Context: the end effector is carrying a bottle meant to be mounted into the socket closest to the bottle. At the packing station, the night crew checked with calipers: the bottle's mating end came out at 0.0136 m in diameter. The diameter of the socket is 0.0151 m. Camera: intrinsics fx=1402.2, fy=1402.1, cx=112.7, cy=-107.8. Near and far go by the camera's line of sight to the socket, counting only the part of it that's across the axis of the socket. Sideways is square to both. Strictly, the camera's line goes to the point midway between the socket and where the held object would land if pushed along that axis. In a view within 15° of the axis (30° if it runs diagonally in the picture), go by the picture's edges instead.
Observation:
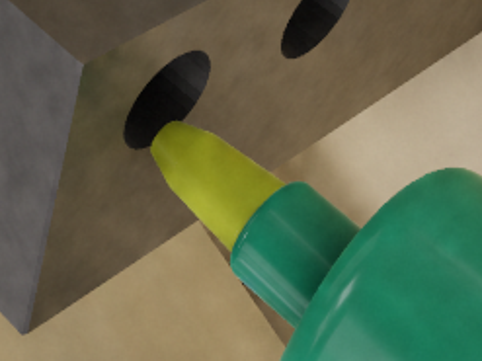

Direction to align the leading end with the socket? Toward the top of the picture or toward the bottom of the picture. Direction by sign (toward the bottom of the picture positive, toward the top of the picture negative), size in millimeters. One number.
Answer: -3.7

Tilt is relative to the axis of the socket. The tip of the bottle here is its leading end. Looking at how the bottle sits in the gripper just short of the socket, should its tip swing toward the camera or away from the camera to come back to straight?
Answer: Its tip should swing 3° away from the camera.
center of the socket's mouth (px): (167, 100)
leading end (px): (163, 136)
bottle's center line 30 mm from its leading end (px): (353, 299)
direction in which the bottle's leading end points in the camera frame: [-0.69, -0.53, 0.49]
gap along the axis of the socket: 2.5 mm
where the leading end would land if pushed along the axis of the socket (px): (149, 124)
